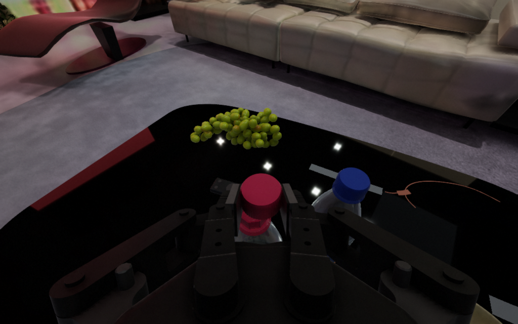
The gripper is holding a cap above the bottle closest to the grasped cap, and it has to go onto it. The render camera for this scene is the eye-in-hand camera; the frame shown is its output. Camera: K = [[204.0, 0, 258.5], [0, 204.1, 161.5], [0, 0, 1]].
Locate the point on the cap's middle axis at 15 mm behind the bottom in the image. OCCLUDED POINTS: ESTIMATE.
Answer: (261, 189)

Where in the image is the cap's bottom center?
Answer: (261, 201)

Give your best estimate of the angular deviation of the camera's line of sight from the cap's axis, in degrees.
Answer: 33°

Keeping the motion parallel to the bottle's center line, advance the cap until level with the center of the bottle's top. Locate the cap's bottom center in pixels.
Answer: (261, 215)

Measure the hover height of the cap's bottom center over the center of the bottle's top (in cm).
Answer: 2.27 cm

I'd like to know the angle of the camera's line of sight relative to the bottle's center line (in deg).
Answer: 29°

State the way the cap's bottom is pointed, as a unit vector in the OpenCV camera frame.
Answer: [0.01, 0.69, 0.73]

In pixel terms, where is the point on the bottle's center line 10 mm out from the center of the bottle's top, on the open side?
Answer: (252, 203)

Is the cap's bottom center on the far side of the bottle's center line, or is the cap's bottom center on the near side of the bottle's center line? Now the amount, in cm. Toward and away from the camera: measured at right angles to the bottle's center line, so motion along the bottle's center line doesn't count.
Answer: near side, 0.64 cm

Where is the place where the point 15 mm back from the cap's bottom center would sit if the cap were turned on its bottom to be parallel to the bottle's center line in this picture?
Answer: (260, 189)

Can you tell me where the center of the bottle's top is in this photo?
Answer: (252, 209)

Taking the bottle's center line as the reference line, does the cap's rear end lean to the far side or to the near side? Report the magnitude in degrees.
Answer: far side, 1°

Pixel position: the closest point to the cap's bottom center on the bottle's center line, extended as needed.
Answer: (251, 194)
